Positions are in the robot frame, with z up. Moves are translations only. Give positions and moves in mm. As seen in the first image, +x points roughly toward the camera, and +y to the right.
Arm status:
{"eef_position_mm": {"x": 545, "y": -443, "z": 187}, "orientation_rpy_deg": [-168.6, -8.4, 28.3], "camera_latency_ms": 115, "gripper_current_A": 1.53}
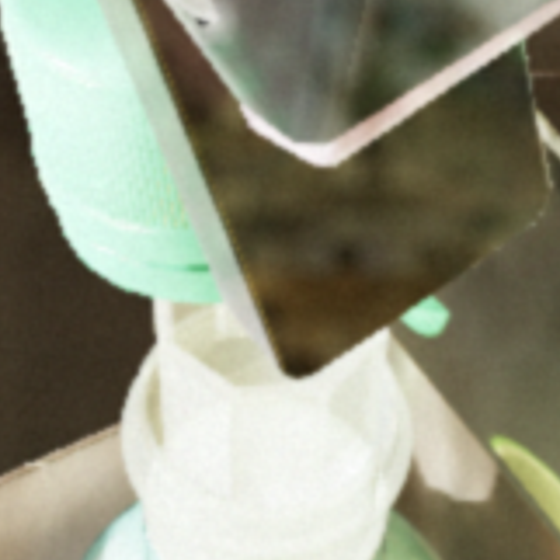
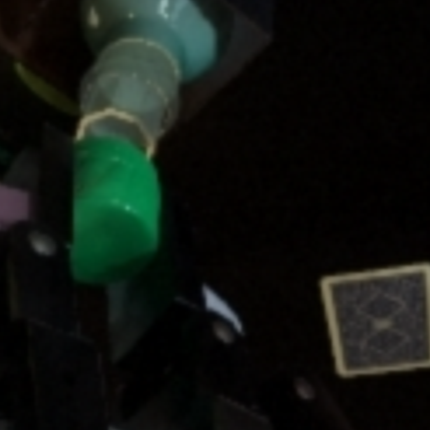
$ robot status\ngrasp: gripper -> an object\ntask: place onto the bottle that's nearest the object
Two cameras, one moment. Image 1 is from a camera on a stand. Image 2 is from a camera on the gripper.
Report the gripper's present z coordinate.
187 mm

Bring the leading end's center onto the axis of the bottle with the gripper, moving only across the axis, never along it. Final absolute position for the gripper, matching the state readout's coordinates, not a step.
{"x": 541, "y": -440, "z": 187}
